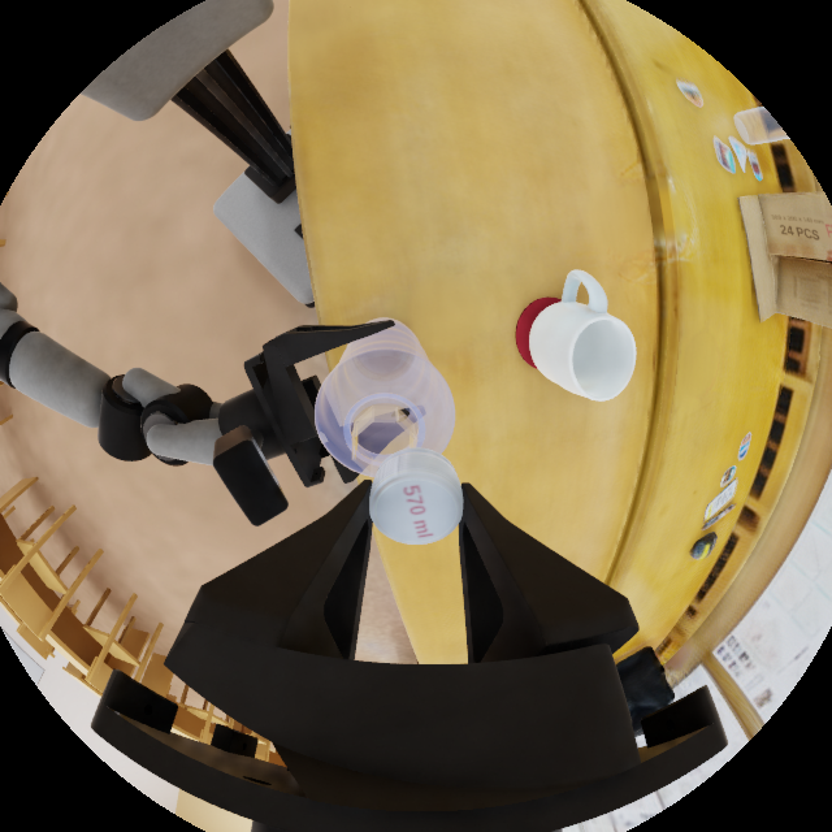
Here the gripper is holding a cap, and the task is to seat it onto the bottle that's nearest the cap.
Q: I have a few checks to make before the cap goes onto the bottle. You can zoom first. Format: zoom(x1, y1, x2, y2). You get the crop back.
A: zoom(280, 370, 490, 580)
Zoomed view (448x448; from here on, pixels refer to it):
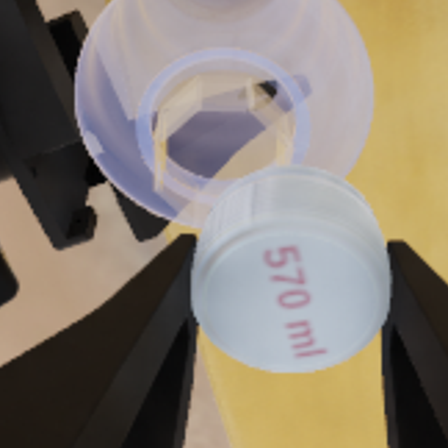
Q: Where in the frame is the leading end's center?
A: (291, 241)
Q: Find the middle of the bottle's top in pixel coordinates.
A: (222, 168)
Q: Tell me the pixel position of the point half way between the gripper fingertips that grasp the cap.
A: (291, 265)
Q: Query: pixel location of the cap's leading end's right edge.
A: (379, 236)
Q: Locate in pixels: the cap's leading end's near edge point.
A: (285, 163)
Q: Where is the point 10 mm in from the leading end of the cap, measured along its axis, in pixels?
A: (291, 274)
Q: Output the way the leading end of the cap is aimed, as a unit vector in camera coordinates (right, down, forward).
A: [0.01, -0.37, 0.93]
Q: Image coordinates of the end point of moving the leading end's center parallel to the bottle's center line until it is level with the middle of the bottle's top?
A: (286, 212)
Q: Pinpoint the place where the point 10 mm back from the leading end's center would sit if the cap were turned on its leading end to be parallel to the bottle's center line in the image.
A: (297, 273)
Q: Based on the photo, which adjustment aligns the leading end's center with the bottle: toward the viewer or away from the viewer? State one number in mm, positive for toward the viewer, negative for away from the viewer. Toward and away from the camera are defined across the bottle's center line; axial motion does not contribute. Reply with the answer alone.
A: 10.9
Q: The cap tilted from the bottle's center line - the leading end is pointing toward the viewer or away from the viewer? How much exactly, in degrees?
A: 0°
